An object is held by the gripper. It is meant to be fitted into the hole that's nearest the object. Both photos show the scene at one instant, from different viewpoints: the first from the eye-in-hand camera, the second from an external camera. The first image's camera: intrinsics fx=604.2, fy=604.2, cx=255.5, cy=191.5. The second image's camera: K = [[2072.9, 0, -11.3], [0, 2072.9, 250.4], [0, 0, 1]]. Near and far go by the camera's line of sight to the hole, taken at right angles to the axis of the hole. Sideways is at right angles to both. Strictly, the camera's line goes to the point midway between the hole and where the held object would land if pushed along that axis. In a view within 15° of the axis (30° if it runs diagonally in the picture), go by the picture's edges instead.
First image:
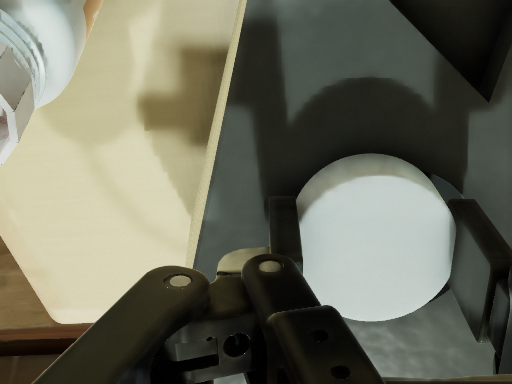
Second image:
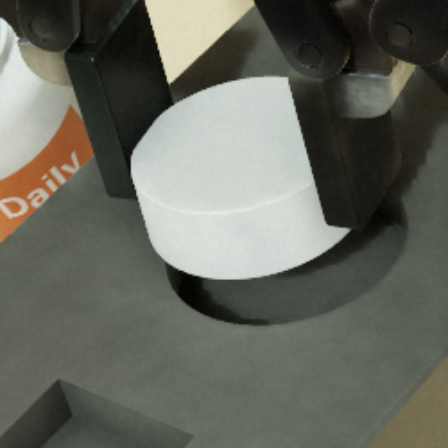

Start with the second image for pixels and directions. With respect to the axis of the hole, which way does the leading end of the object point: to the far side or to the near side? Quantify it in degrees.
1.6° to the near side
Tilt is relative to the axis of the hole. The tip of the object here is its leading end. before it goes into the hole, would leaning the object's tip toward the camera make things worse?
yes
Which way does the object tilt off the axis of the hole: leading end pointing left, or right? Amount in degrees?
0.4° left
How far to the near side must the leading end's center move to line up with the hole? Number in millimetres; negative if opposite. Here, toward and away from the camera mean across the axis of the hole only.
10
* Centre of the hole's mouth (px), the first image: [393, 243]
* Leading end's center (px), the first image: [366, 225]
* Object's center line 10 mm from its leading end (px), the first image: [371, 240]
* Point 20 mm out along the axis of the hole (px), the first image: [407, 278]
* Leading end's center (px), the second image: [256, 208]
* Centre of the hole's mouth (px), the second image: [284, 240]
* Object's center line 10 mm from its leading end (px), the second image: [246, 168]
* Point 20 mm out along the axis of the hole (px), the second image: [263, 162]
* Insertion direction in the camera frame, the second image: [0.29, 0.75, 0.60]
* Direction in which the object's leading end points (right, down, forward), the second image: [0.28, 0.76, 0.58]
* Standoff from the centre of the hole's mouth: 2 mm
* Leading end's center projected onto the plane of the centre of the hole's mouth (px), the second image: [258, 214]
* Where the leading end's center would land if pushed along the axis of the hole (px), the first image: [365, 223]
